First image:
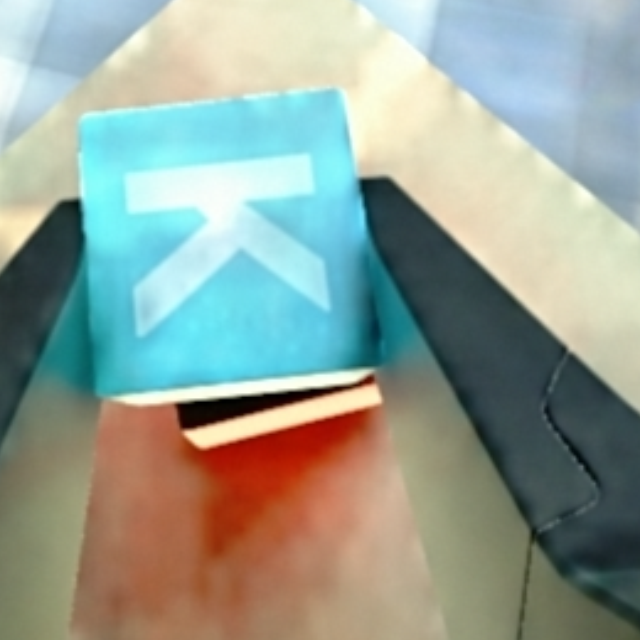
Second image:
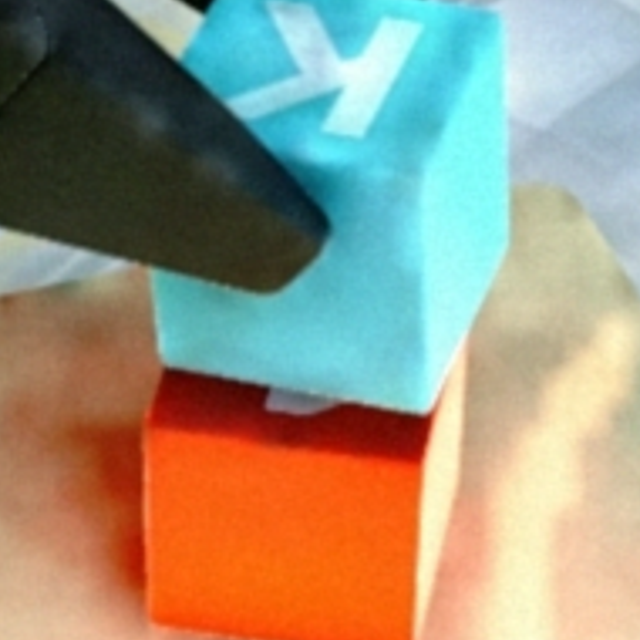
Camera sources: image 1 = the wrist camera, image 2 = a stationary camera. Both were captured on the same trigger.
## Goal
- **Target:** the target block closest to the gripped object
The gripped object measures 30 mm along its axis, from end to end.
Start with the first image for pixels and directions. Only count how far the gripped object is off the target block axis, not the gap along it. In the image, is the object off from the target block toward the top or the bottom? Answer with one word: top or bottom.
top
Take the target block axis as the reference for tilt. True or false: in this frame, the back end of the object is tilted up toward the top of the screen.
False
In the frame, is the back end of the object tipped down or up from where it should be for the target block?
down
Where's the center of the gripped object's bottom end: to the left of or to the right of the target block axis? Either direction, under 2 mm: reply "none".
left
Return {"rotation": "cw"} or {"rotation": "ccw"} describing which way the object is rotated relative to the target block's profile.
{"rotation": "cw"}
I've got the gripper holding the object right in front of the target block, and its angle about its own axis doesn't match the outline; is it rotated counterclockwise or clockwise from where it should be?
It's rotated 8° clockwise from where it should be.
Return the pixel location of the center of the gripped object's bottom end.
[233, 276]
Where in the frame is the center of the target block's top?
[263, 292]
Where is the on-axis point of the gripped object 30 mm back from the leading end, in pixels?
[224, 234]
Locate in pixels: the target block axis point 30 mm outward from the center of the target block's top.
[258, 235]
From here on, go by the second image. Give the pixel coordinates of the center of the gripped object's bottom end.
[338, 304]
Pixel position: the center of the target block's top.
[310, 351]
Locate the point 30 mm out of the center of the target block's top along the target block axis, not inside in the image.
[315, 124]
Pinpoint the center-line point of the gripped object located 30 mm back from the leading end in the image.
[322, 71]
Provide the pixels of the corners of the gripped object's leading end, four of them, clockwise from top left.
[254, 198], [510, 244], [429, 418], [158, 367]
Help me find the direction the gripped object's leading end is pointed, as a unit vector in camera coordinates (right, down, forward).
[0.00, 0.73, 0.69]
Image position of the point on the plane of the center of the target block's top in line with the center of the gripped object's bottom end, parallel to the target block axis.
[337, 333]
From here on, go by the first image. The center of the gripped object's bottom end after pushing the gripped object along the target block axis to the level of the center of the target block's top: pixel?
[234, 282]
